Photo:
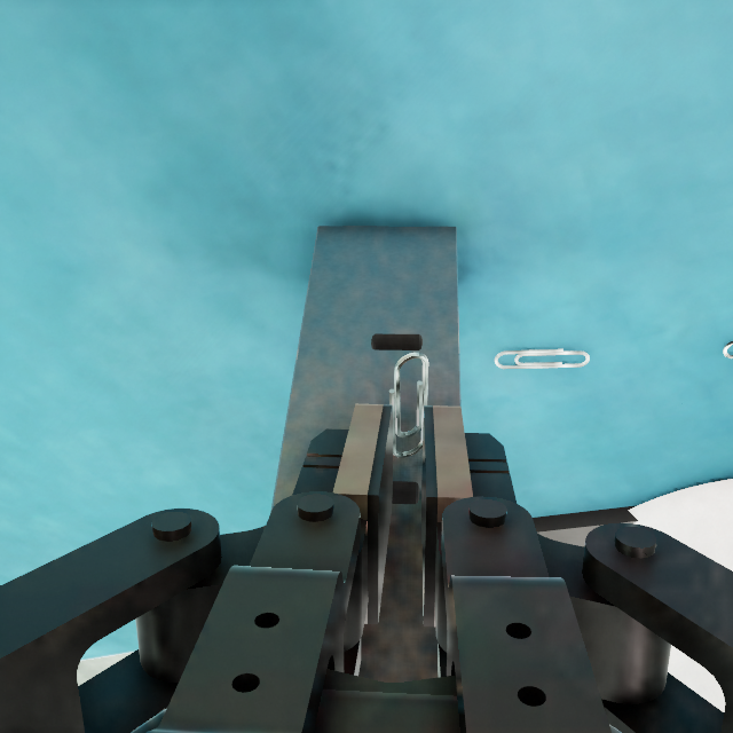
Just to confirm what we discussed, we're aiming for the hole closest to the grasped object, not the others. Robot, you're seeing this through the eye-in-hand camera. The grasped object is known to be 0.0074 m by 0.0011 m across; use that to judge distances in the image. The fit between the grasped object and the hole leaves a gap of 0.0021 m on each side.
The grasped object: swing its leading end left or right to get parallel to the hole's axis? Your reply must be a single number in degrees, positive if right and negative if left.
0

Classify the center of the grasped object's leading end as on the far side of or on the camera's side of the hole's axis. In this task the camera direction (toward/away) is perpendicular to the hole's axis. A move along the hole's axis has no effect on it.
Far side

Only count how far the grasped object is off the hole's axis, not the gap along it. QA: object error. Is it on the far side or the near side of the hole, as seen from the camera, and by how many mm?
Far side, 7.2 mm

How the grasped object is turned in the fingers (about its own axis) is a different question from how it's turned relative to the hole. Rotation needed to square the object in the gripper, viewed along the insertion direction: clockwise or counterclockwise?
Clockwise

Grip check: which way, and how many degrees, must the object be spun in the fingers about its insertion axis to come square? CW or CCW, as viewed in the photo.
CW 23°

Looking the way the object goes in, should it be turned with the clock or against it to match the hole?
With it
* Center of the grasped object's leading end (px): (408, 455)
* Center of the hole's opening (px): (389, 492)
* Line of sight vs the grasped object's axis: 38°
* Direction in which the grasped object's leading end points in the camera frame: [0.03, 0.70, 0.72]
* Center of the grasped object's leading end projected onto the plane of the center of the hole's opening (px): (408, 462)
